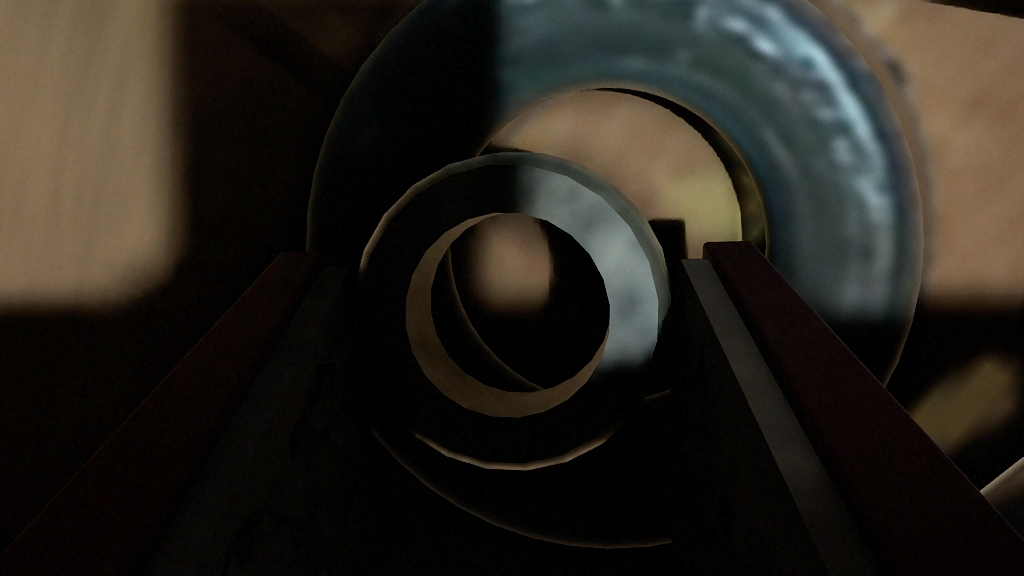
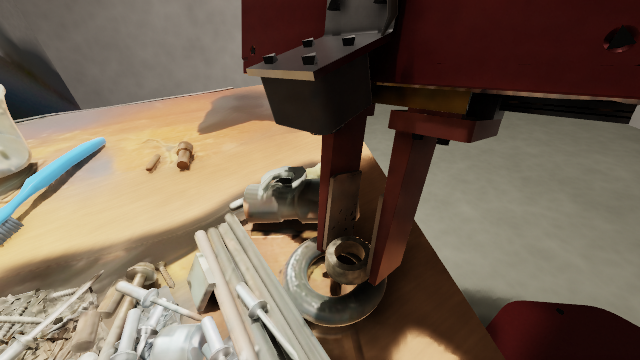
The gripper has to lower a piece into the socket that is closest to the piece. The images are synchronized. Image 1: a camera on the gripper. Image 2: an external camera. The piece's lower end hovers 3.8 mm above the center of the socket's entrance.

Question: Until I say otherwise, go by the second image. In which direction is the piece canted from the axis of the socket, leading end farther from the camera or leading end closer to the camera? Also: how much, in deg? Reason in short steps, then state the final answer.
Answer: If it were straight, the piece would be seen about 37° from end-on
It's seen about 38° from end-on
Its tail end leans 38 - 37 = 1° farther from the camera, so its leading end points closer to the camera
Answer: Closer, 1 degree
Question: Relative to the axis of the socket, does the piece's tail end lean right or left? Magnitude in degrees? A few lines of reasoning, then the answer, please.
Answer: Leading end at (348, 263)
10 mm back along its center line: (349, 250)
If it were straight, that would be at (348, 250)
The difference has a component of 1.3 px right
At about 2.19 px/mm, that's 1.3 / 2.19 = 0.6 mm
Its tail end leans asin(0.6 / 10) = 3° that way, so its leading end points left
Answer: Right, 3 degrees
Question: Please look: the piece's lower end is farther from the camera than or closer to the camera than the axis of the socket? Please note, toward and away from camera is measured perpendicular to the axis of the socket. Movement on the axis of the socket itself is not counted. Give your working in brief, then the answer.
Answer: Leading end at (348, 263), socket at (332, 267)
Gap along the axis ≈ 3.8 mm
Pushed straight in, it lands at (349, 268)
Its miss has a component of 2.7 px closer to the camera
Scale that way ≈ 1.72 px/mm
Offset = 2.7 / 1.72 = 1.6 mm
Answer: Closer
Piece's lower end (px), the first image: (520, 302)
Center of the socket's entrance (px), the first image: (607, 246)
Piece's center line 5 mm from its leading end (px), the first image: (512, 310)
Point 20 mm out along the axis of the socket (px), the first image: (616, 248)
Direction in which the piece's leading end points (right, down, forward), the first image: [0.12, -0.09, 0.99]
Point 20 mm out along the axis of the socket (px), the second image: (330, 239)
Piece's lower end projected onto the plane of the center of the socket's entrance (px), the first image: (523, 299)
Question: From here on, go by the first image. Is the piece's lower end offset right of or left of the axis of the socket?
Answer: Left
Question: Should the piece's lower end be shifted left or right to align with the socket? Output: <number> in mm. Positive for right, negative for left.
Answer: 6.7
